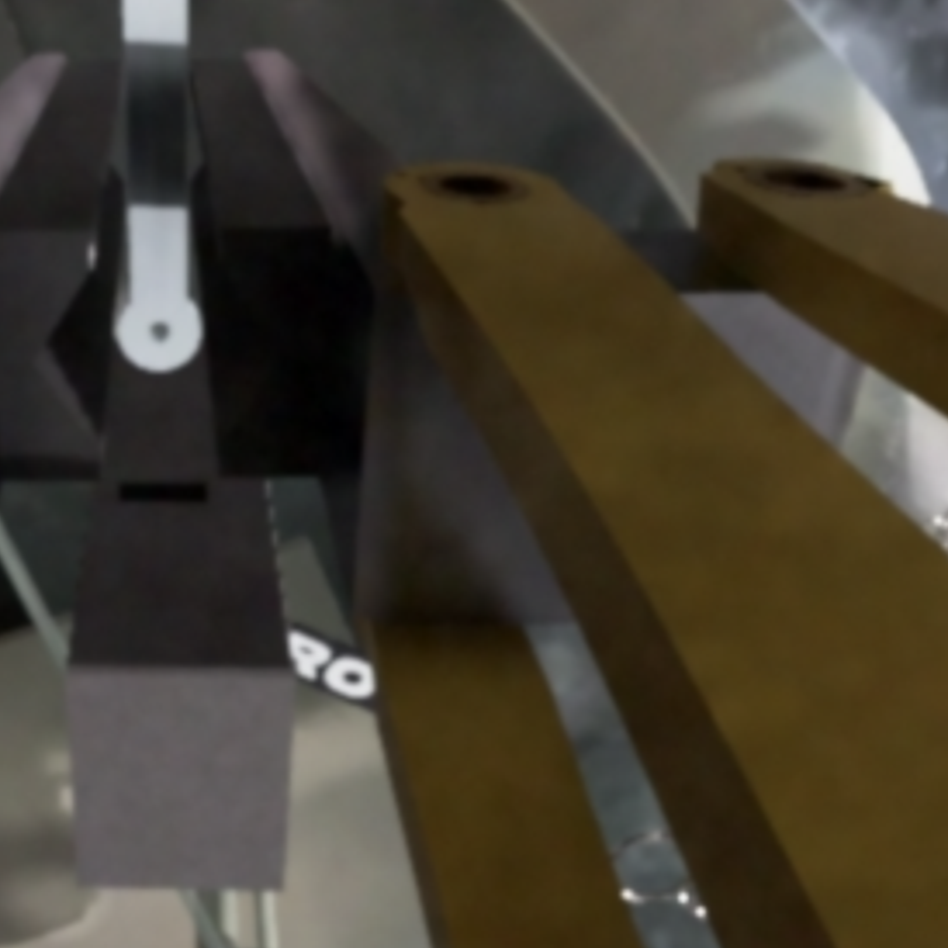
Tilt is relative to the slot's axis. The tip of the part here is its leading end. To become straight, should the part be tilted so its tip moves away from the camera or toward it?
It should be tilted so its tip moves away from the camera.

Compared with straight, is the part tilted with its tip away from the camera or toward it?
It's tilted with its tip toward the camera.

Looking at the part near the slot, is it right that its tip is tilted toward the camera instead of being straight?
Yes

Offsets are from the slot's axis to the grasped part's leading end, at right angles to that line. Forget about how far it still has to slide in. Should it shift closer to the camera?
No
